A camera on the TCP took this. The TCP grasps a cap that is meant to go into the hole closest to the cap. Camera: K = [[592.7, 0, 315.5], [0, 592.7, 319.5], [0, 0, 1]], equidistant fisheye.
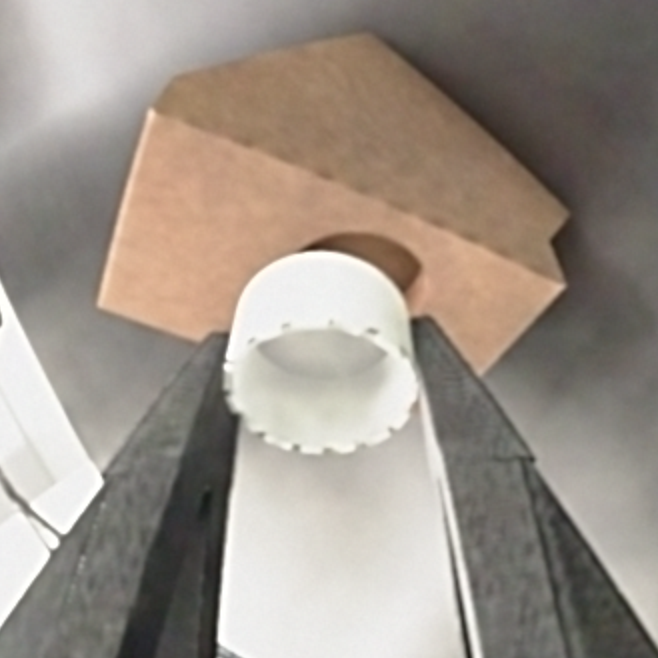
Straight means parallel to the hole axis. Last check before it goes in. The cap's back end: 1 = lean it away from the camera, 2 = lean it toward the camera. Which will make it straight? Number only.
1
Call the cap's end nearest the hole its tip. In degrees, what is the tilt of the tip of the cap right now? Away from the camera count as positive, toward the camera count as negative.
+4°
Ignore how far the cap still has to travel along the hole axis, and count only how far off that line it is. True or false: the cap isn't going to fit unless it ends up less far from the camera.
False
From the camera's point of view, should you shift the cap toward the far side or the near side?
The far side
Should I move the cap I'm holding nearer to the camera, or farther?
I should move it farther.
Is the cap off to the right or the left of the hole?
It's off to the left.
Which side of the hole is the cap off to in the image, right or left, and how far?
Left, 5.9 mm
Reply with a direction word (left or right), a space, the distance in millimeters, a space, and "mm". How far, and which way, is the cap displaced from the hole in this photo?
left 5.9 mm
